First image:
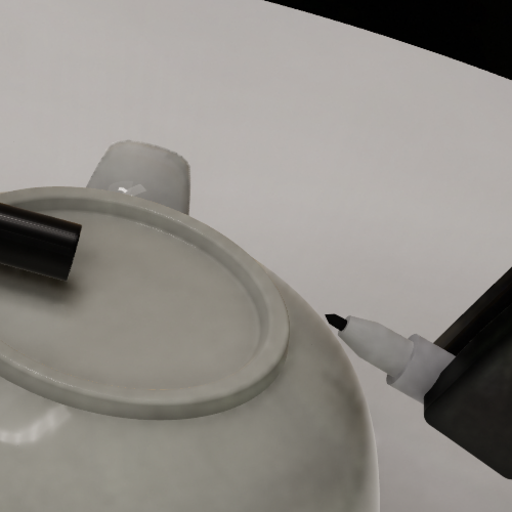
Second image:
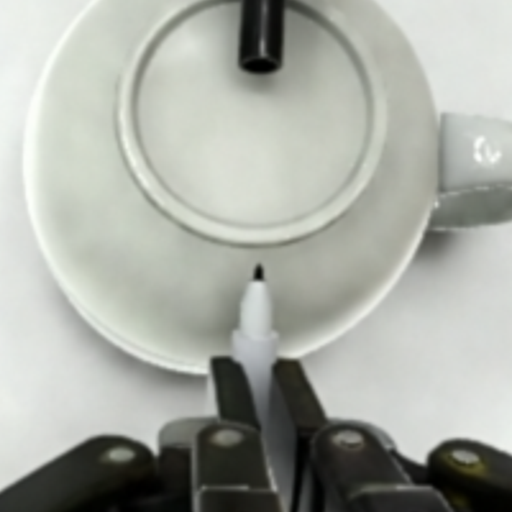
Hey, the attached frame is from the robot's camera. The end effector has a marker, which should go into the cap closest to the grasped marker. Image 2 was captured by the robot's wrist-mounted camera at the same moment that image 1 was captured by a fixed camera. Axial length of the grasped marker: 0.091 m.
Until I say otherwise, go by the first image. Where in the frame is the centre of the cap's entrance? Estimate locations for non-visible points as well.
x=74, y=253
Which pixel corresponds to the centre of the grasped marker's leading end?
x=324, y=314
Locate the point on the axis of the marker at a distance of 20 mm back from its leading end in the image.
x=421, y=370
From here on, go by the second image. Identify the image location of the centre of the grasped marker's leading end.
x=259, y=262
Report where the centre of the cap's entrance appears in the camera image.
x=260, y=65
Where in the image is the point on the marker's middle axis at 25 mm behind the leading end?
x=253, y=371
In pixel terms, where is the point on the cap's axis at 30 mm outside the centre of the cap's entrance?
x=253, y=197
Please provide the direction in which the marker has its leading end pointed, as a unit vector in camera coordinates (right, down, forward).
[0.03, -0.97, -0.23]
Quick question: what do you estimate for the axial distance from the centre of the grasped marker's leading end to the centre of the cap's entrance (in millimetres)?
44.2 mm
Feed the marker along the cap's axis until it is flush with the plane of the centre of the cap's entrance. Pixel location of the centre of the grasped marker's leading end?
x=268, y=66
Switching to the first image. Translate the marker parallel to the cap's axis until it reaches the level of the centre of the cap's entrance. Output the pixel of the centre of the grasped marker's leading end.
x=76, y=247
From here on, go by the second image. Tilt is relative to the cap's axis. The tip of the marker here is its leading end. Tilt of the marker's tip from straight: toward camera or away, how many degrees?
Toward, 19°
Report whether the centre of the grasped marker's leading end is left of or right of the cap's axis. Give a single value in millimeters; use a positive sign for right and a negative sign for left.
2.0
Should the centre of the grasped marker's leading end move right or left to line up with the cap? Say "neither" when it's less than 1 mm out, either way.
left
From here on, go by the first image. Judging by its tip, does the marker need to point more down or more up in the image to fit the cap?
down
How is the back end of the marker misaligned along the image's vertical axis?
Tilted down
